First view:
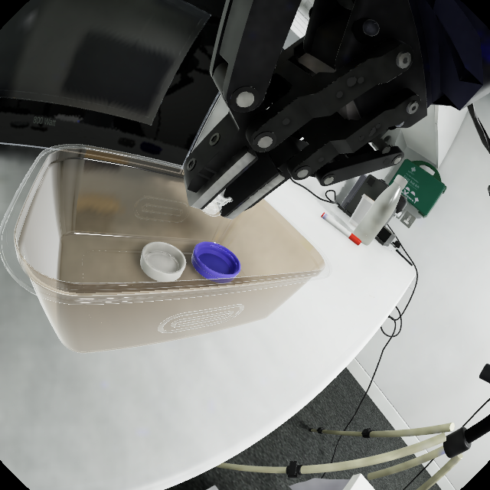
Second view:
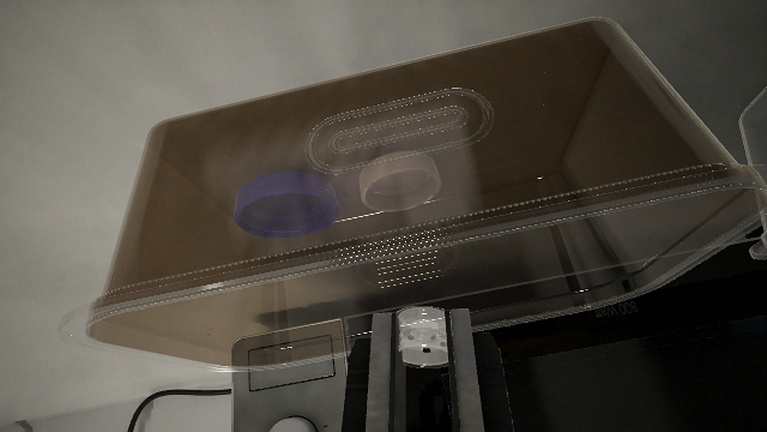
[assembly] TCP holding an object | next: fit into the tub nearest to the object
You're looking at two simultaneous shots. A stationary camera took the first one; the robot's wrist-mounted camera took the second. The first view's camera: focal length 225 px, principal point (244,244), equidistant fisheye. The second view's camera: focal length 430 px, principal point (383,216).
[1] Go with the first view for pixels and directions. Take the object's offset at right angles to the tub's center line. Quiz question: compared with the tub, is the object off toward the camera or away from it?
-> Toward it
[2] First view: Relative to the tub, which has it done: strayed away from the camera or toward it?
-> toward
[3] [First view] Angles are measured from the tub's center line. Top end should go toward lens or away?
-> away
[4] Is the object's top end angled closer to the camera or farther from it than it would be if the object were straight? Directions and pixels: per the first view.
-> It's angled closer to the camera.
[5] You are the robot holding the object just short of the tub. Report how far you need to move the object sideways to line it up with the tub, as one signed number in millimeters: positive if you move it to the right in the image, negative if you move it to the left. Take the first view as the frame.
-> -2.2 mm
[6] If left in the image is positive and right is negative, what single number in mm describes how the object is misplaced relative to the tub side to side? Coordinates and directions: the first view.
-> -2.2 mm
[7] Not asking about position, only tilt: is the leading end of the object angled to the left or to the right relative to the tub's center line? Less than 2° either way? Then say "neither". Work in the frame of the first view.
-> Left
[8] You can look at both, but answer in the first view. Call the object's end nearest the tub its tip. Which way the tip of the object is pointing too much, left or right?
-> It points too much to the left.
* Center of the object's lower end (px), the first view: (204,203)
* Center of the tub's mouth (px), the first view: (199,203)
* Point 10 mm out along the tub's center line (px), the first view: (207,187)
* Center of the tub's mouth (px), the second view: (421,311)
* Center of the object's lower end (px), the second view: (424,317)
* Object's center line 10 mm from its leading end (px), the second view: (423,351)
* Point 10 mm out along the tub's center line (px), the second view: (428,344)
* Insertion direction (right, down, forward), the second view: [-0.16, -0.89, 0.43]
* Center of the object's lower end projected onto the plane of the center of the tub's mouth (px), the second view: (422,307)
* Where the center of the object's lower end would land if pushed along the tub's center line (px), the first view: (201,208)
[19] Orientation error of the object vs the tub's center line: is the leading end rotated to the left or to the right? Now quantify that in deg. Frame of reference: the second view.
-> Right, 11.8°
